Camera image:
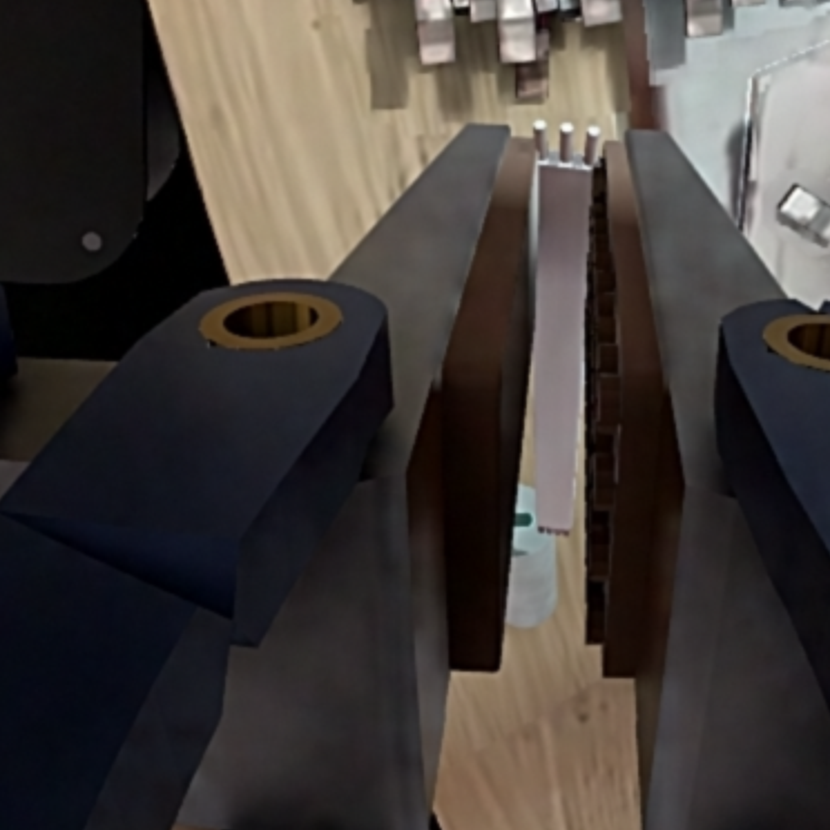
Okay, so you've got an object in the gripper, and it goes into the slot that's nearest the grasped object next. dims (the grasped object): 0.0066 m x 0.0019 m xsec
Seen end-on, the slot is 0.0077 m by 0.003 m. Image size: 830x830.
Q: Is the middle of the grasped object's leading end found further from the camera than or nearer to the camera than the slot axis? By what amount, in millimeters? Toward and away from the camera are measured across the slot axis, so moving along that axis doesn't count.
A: nearer, 10.1 mm
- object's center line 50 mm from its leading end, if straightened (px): (548, 404)
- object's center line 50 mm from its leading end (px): (556, 417)
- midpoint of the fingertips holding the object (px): (562, 242)
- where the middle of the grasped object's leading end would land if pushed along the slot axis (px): (555, 563)
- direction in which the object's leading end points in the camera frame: [-0.04, 0.45, 0.89]
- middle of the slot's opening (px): (513, 520)

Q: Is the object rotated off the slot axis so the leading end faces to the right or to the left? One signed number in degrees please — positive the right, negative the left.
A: -1
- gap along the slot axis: 17.8 mm
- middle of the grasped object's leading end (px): (553, 531)
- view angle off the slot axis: 22 degrees

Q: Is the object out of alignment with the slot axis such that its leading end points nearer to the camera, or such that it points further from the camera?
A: further

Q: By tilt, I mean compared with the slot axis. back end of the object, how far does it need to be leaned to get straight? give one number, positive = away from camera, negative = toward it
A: +2°
